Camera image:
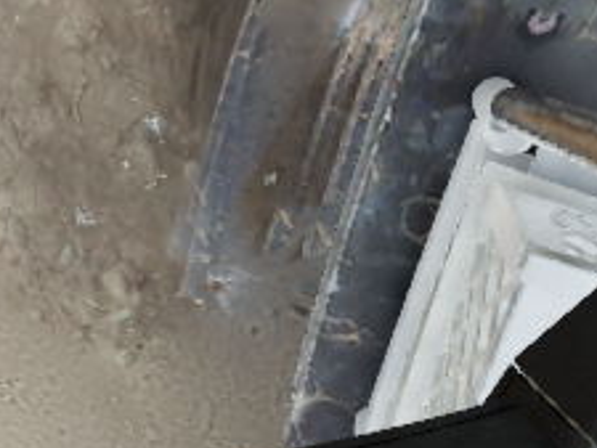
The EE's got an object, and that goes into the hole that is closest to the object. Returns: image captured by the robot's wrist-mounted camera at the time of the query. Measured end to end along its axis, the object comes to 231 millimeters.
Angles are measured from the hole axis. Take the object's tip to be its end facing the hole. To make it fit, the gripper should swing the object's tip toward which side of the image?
Right
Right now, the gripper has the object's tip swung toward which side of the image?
Left
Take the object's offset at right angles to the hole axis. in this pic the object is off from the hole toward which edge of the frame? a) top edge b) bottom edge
a
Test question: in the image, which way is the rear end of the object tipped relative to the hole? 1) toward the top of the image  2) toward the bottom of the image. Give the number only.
1
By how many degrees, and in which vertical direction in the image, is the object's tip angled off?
5° down
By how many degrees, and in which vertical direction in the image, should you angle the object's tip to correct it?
5° up
